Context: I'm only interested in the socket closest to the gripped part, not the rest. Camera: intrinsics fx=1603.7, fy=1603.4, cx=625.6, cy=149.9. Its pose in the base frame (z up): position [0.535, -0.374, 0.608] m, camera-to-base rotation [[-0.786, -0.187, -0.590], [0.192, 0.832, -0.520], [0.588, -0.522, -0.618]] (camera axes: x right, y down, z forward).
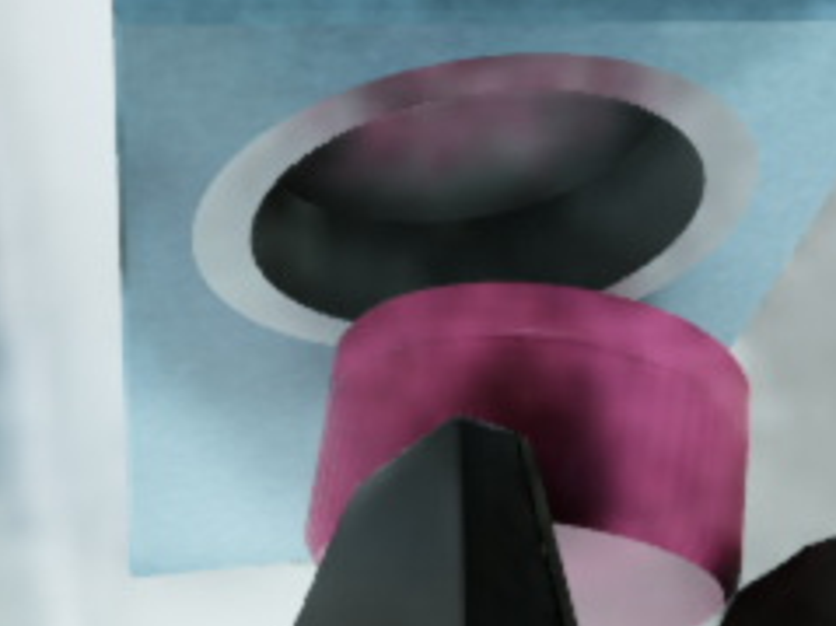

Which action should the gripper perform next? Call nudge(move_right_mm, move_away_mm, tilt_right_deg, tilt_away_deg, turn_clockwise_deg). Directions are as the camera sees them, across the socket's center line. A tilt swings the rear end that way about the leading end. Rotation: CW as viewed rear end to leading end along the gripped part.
nudge(-2.4, -13.6, 15, 0, 0)
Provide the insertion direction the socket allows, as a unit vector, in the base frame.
[0.00, -1.00, 0.00]
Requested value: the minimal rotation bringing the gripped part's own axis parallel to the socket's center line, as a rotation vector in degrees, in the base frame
[9, 0, 12]
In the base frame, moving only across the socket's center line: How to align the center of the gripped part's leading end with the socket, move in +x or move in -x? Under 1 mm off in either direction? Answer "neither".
+x
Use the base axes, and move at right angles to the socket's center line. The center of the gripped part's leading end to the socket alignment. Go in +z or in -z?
+z
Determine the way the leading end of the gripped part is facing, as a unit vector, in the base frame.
[-0.21, -0.96, 0.16]
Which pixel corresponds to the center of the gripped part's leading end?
(543, 374)
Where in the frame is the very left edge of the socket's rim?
(255, 263)
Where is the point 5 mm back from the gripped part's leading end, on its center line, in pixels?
(536, 437)
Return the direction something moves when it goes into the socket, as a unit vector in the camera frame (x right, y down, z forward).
[-0.19, -0.83, 0.52]
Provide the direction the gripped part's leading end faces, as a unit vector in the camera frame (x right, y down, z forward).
[0.07, -0.85, 0.53]
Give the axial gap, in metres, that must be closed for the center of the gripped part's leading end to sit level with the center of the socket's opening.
0.0061 m
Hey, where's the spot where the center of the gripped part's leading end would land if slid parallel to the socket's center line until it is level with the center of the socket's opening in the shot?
(530, 303)
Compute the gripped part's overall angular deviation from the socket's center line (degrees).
15 deg
